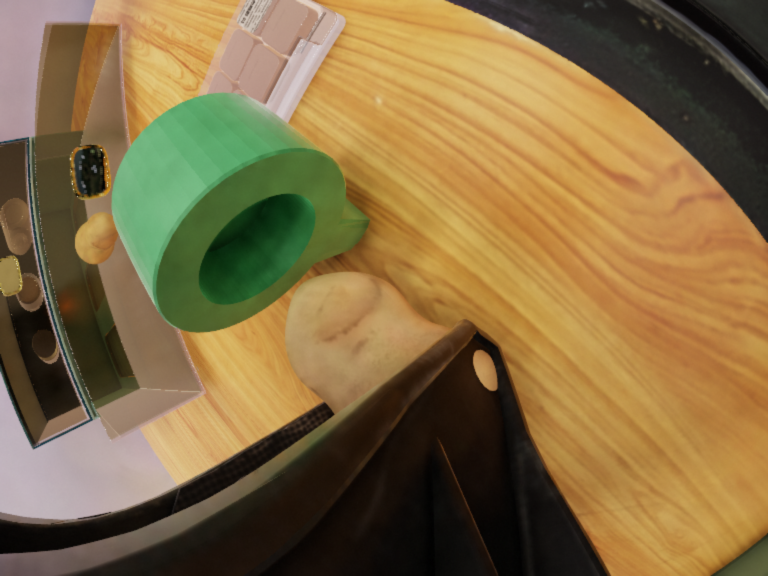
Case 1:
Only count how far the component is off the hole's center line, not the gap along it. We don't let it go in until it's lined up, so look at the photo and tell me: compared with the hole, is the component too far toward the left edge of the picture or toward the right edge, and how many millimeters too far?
Toward the right edge, 2.0 mm

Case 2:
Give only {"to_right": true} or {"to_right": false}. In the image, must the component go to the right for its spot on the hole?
{"to_right": false}

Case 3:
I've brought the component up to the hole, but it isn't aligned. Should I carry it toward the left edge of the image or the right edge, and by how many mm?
The left edge, 2.0 mm

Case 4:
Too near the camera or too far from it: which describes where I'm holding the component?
Too far from it.

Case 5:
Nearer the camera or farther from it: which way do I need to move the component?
Nearer the camera.
